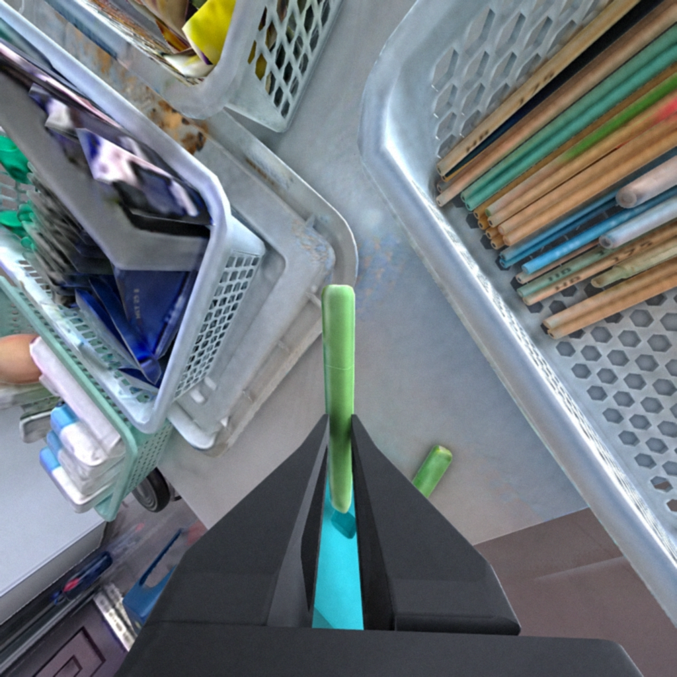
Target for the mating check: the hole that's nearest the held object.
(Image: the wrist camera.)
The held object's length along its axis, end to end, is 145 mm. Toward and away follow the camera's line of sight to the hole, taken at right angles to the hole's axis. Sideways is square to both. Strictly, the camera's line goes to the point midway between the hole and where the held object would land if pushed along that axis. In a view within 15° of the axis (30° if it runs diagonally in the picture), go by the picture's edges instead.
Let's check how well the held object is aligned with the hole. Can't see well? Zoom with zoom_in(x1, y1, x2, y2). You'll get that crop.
zoom_in(270, 440, 410, 580)
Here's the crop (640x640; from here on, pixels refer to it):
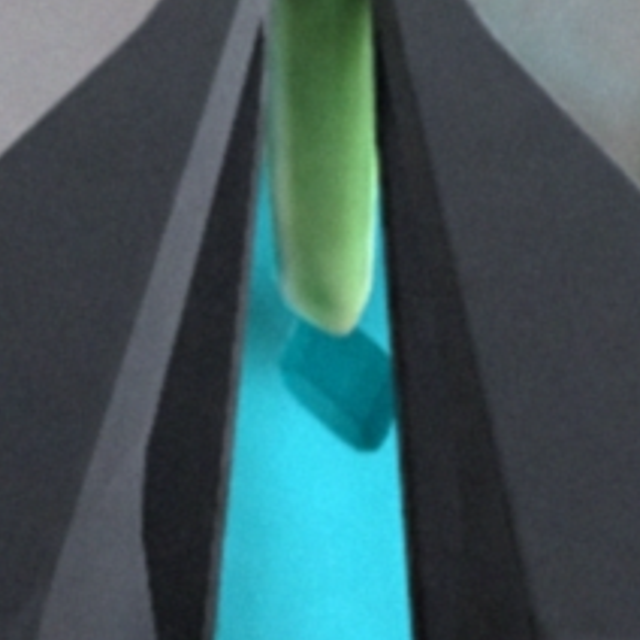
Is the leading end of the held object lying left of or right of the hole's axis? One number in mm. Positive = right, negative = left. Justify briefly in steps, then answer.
Leading end at [322, 297], hole at [340, 373]
Gap along the axis ≈ 17.9 mm
Pushed straight in, it lands at [289, 371]
Its miss has a component of 49.4 px left
Scale that way ≈ 7.14 px/mm
Offset = 49.4 / 7.14 = 6.9 mm
Final answer: -6.9
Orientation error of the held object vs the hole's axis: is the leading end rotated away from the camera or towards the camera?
away
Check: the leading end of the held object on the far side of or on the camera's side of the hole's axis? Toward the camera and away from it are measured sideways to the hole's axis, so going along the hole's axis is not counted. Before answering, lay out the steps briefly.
Leading end at [322, 297], hole at [340, 373]
Gap along the axis ≈ 17.9 mm
Pushed straight in, it lands at [289, 371]
Its miss has a component of 32.9 px towards the camera
Scale that way ≈ 6.87 px/mm
Offset = 32.9 / 6.87 = 4.8 mm
Final answer: camera's side
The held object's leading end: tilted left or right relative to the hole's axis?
right
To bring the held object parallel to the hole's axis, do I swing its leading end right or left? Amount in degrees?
left, 15°
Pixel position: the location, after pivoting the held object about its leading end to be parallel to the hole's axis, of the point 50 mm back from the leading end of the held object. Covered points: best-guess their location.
[431, 53]
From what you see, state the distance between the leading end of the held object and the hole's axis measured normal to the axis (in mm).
8.4 mm
